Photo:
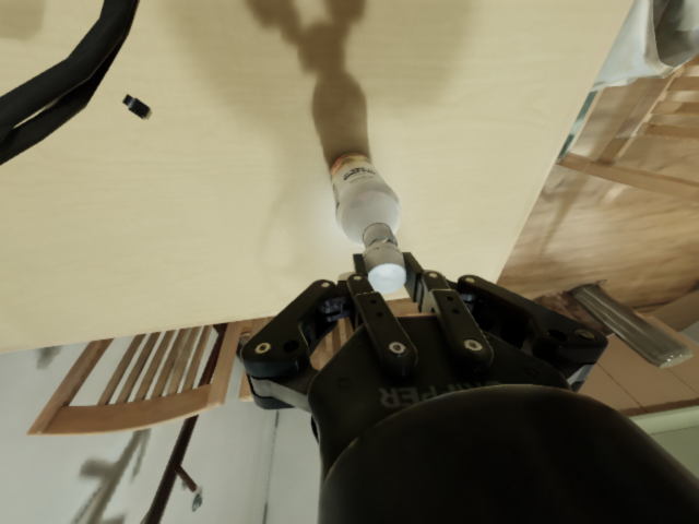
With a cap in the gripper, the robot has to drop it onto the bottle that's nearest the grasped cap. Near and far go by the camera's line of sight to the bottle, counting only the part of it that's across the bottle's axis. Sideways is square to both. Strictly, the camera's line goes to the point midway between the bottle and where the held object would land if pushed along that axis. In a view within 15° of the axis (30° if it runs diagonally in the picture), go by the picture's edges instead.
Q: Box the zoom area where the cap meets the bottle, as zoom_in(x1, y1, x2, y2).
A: zoom_in(340, 200, 450, 310)
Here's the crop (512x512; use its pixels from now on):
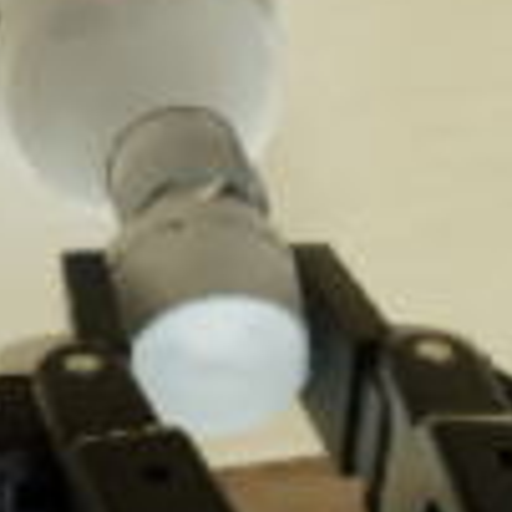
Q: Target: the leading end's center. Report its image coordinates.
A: [192, 276]
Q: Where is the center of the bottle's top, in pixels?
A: [199, 230]
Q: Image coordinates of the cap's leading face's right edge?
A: [287, 244]
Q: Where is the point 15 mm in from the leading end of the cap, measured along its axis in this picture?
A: [207, 335]
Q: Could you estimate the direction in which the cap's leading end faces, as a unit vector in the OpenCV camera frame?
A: [-0.04, -0.62, 0.78]
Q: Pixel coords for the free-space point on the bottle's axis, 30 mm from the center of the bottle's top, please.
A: [245, 341]
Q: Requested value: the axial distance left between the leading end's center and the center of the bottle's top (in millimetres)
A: 12 mm
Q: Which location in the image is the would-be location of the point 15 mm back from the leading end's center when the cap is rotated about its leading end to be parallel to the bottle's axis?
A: [214, 334]
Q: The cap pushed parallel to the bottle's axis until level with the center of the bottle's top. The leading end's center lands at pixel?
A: [177, 236]
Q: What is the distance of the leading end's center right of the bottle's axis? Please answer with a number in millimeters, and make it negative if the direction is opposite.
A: -4
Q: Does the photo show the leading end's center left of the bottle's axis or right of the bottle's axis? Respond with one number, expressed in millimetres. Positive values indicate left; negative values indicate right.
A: 4
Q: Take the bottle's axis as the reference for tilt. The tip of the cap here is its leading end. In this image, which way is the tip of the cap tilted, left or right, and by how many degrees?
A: Right, 4 degrees
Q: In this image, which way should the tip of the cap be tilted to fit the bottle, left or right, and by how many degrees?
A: Left, 4 degrees
